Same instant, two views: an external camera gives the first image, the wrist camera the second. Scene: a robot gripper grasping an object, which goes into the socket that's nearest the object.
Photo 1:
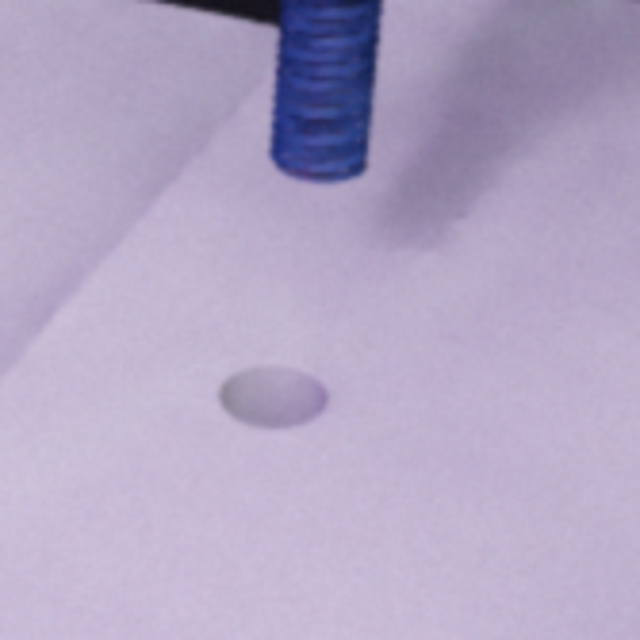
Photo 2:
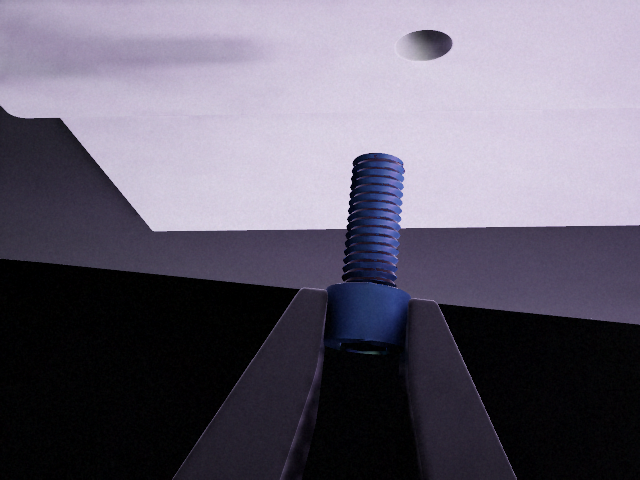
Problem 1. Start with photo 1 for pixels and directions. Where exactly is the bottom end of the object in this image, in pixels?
x=317, y=161
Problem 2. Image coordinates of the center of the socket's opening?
x=273, y=394
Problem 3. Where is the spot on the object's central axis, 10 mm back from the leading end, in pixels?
x=326, y=54
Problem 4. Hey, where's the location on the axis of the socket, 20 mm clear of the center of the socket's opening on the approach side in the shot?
x=280, y=206
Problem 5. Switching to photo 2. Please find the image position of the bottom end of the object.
x=378, y=163
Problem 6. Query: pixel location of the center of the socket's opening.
x=423, y=46
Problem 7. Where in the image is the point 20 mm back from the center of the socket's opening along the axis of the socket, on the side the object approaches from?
x=429, y=163
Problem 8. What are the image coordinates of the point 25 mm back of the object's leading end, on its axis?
x=365, y=327
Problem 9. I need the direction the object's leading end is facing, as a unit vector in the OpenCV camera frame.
[0.10, -0.95, 0.29]
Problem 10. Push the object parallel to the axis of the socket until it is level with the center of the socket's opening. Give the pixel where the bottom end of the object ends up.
x=375, y=48
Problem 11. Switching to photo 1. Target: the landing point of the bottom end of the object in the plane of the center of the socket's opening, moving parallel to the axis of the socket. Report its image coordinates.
x=308, y=346
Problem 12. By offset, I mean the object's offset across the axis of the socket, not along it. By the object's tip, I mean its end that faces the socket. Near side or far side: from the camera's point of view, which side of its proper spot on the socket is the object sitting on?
Far side
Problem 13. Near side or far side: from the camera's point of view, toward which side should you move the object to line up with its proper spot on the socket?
Near side
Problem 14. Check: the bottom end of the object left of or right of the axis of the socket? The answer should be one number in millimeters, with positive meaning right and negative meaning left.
3
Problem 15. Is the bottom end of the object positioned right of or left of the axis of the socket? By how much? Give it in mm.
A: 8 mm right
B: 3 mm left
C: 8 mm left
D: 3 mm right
D
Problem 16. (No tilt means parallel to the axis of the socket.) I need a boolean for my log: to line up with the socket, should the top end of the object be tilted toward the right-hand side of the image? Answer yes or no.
no
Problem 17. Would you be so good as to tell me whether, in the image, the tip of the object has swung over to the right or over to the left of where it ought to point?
It has swung 2° over to the left.
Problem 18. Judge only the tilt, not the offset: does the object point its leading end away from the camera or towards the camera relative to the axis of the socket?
towards
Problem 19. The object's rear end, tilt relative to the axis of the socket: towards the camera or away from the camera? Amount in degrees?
away, 6°
